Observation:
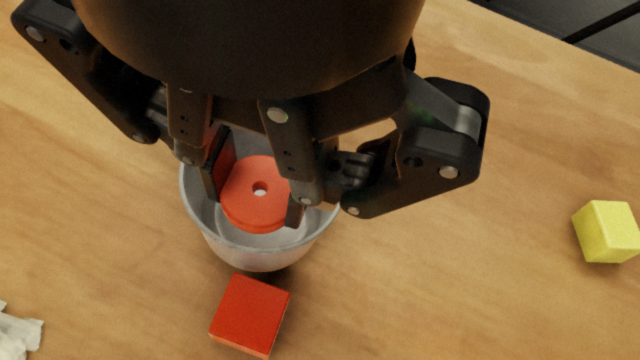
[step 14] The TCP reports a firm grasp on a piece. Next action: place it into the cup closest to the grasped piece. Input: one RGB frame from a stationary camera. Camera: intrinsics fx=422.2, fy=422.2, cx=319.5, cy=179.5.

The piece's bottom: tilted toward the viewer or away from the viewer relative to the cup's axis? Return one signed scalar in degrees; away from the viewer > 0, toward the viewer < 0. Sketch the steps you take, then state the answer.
If it were straight, the piece would be seen about 26° from end-on
It's seen about 23° from end-on
Its upper end leans 26 - 23 = 3° toward the viewer, so its bottom points away from the viewer
=> 3
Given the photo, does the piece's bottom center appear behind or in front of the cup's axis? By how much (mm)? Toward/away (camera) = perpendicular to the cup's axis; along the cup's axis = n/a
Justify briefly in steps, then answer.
Bottom at (260, 197), cup at (264, 173)
Gap along the axis ≈ 6.1 mm
Pushed straight in, it lands at (259, 203)
Its miss has a component of 30.3 px toward the viewer
Scale that way ≈ 1.74 px/mm
Offset = 30.3 / 1.74 = 17.4 mm
=> 17.4 mm in front
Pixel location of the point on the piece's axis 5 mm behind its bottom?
(260, 193)
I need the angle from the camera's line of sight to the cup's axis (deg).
29
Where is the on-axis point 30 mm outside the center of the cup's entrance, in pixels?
(267, 141)
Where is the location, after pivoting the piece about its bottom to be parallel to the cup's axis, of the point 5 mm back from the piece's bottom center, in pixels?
(260, 193)
